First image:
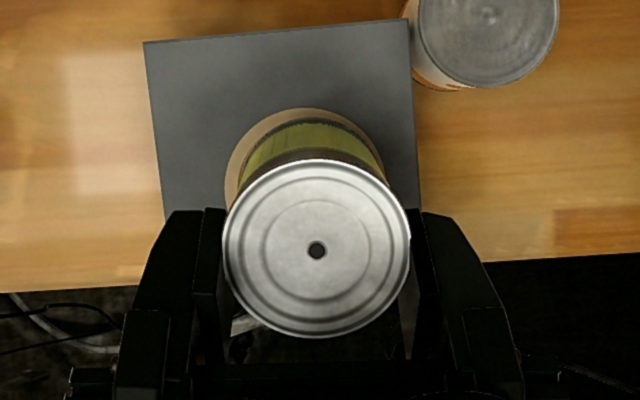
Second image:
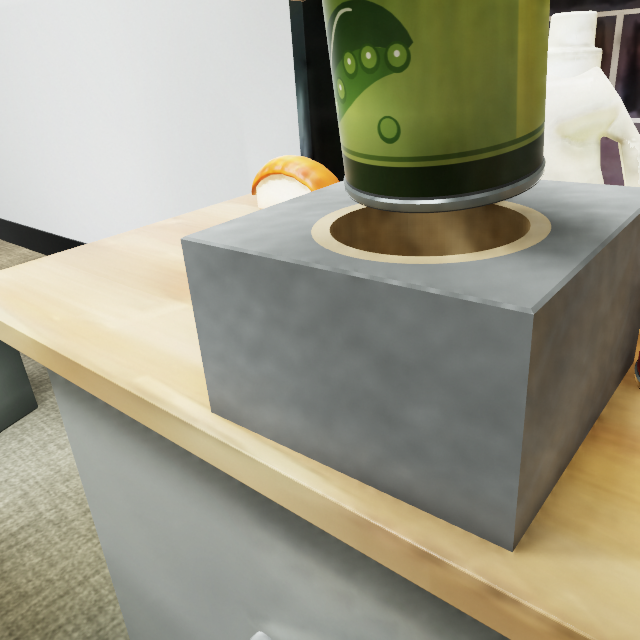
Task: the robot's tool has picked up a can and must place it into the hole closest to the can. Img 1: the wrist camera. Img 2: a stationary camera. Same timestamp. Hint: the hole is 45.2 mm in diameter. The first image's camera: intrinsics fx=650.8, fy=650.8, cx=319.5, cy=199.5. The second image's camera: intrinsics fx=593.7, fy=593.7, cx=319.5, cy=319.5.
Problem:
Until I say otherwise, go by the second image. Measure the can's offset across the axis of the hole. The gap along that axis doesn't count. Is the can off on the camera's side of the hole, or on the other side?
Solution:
the other side

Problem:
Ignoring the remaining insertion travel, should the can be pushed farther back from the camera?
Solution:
No.

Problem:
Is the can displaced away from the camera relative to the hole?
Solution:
Yes

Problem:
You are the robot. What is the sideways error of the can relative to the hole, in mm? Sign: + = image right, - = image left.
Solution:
+3.1 mm

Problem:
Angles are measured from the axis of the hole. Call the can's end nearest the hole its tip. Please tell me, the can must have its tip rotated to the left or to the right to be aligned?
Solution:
To the left.

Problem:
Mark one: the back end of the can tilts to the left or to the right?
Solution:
left

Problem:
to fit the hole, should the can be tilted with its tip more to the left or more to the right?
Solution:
left

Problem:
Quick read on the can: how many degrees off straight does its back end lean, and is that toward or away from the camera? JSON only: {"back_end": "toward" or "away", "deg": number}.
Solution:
{"back_end": "toward", "deg": 7}

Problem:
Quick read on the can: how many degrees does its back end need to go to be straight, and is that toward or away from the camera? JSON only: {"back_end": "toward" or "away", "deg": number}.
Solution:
{"back_end": "away", "deg": 7}

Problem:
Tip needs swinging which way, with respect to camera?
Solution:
Toward the camera.
